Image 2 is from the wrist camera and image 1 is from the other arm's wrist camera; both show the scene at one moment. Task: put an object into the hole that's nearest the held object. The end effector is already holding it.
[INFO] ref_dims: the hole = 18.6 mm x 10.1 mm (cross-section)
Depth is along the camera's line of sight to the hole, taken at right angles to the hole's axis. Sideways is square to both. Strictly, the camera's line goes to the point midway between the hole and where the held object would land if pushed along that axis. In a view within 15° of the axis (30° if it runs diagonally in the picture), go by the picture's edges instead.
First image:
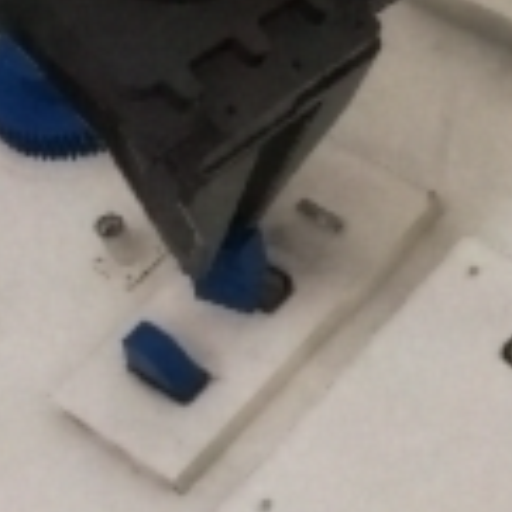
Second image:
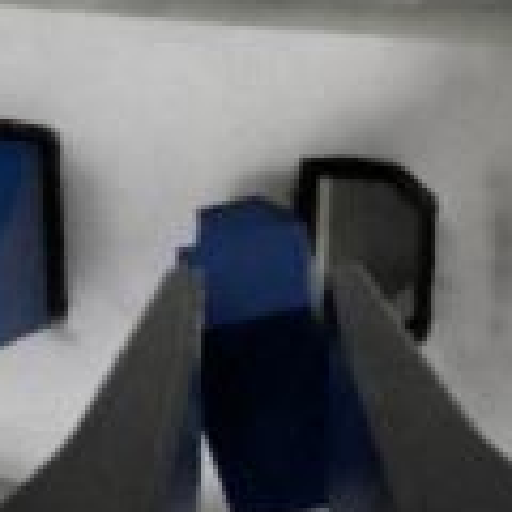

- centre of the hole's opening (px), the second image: [365, 264]
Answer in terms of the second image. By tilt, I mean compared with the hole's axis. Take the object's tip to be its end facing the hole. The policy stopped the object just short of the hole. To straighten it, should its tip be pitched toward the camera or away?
Its tip should be pitched toward the camera.
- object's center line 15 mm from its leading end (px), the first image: [222, 257]
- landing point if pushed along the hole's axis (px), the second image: [273, 257]
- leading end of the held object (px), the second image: [266, 274]
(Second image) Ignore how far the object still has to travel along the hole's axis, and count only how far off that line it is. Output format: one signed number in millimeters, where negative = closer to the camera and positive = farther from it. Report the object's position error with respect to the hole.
2.3
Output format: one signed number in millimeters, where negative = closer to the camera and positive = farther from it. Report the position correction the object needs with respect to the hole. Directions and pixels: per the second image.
-2.3
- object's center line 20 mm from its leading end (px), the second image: [270, 389]
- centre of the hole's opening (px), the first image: [256, 281]
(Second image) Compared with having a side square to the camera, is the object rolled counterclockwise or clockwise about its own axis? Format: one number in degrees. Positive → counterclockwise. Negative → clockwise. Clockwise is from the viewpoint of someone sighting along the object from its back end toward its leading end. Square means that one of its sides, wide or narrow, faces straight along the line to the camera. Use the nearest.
12.5
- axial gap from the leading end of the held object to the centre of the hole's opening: 3.6 mm
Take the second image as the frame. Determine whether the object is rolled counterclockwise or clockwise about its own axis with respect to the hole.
counterclockwise
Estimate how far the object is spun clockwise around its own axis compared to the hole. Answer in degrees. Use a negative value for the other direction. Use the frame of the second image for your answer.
-15.6
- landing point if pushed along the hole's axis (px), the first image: [235, 303]
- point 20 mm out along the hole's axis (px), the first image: [235, 238]
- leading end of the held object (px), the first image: [231, 296]
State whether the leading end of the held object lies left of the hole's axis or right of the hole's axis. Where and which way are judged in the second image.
left
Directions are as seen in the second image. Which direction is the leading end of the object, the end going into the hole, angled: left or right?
left
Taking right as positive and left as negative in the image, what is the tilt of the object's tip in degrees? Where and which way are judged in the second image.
-11.3°
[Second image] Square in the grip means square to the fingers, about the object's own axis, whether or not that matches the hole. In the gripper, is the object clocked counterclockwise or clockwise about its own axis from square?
counterclockwise
